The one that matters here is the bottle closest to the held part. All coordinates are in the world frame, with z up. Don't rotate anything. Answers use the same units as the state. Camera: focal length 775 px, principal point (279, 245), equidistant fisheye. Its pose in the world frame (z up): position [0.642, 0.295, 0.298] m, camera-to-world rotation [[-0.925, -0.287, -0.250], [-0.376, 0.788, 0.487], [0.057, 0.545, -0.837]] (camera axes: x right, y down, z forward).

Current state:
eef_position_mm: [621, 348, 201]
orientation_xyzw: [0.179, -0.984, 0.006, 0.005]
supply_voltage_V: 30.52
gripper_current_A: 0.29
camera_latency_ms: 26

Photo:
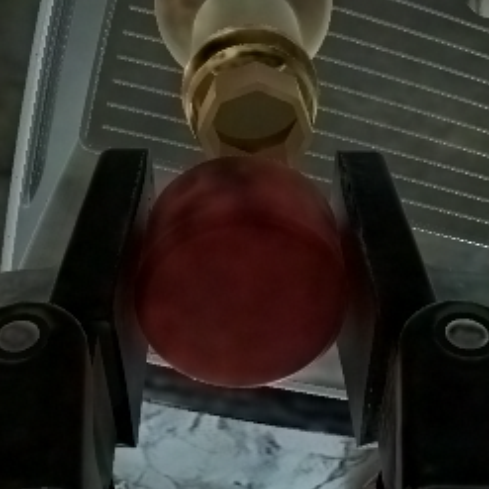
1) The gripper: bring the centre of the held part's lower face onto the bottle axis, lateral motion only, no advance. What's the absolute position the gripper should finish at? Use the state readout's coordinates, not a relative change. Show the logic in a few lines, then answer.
Now at [621, 348, 201]
Move by [-4, 1, 0]
x: 621 - 4 = 617
y: 348 + 1 = 349
z: 201 + 0 = 201
Answer: [617, 349, 201]
